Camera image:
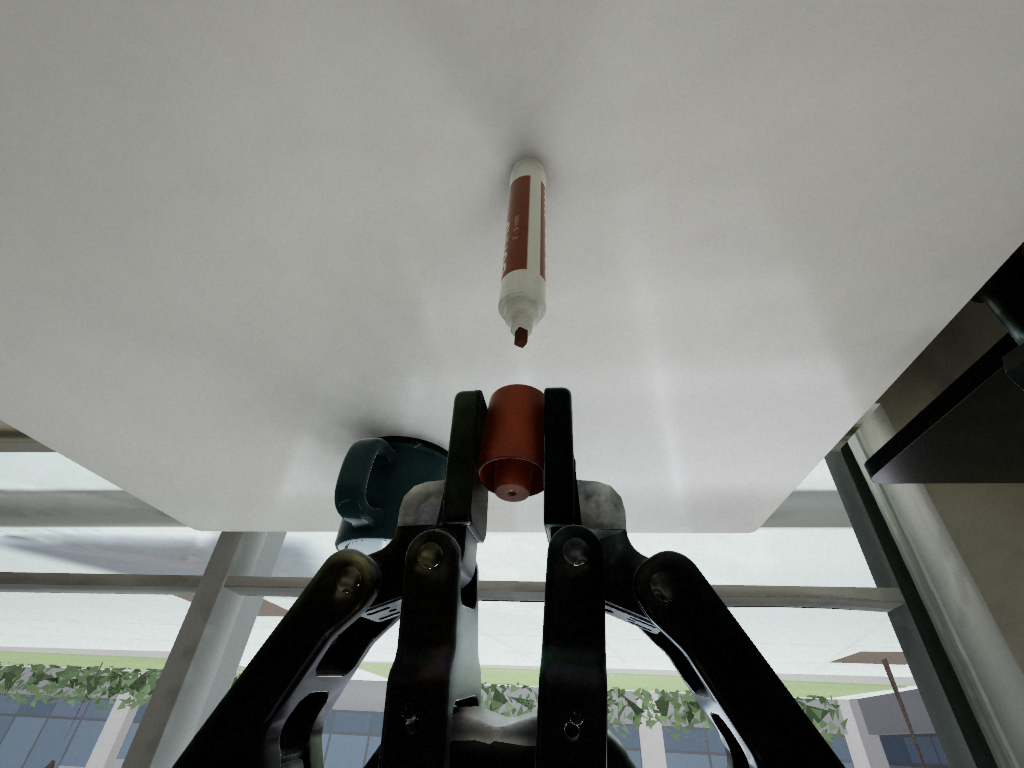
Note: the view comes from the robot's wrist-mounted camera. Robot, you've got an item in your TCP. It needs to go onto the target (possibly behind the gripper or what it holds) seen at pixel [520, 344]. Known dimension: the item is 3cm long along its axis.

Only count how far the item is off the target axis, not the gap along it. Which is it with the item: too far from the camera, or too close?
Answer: Too close to the camera, 5.3 mm.
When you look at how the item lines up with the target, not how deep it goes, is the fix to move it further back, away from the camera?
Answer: Yes
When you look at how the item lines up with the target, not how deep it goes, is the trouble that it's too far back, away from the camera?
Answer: No
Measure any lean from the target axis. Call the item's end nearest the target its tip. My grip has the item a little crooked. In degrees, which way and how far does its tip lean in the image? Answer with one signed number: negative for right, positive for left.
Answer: -2°
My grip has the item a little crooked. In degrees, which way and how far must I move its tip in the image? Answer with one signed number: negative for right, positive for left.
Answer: 2°
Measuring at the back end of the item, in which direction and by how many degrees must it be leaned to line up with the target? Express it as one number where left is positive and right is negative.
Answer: -2°
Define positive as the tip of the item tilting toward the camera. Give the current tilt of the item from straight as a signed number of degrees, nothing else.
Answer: -7
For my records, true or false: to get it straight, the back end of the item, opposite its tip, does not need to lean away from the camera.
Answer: False
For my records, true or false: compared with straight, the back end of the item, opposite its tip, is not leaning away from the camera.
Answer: True
